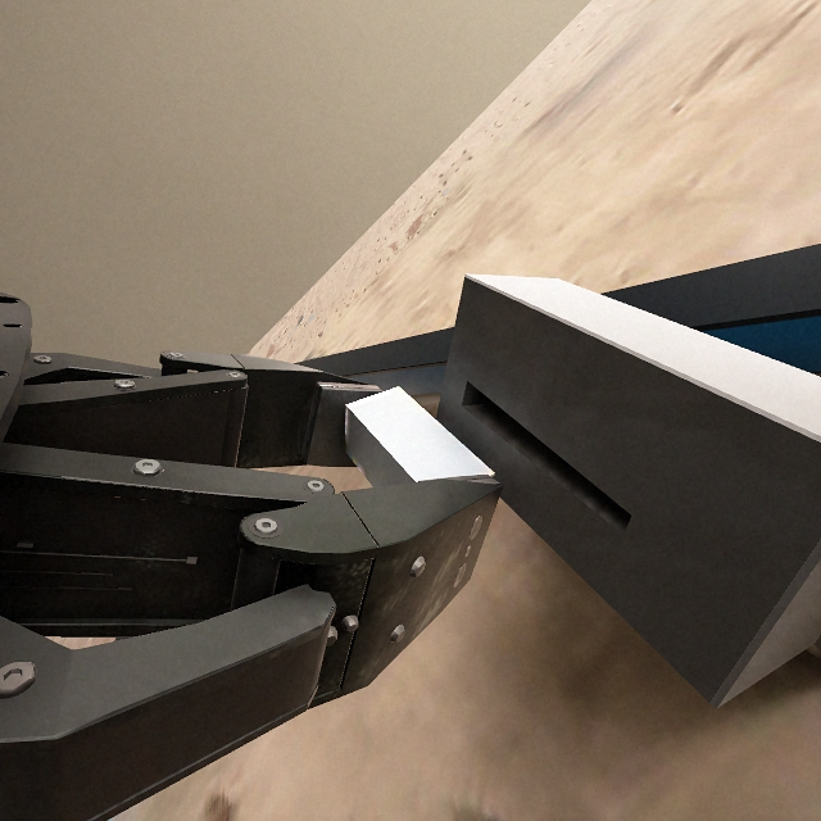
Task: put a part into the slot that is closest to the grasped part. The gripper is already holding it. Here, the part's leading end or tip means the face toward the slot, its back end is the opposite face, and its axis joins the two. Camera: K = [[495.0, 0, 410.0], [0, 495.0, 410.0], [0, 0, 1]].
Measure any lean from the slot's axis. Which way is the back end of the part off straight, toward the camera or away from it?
Away from the camera, by 3°.
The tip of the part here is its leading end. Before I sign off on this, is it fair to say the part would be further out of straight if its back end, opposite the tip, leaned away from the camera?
Yes
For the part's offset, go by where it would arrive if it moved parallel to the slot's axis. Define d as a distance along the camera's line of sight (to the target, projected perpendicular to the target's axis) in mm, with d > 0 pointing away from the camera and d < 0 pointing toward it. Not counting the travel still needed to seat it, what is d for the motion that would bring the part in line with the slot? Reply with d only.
-30.8
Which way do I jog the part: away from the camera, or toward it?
toward
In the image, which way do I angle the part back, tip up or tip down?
Tip down
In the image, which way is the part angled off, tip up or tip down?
Tip up
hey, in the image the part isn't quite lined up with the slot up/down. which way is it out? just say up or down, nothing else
up
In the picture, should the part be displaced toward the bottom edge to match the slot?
Yes
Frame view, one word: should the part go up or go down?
down
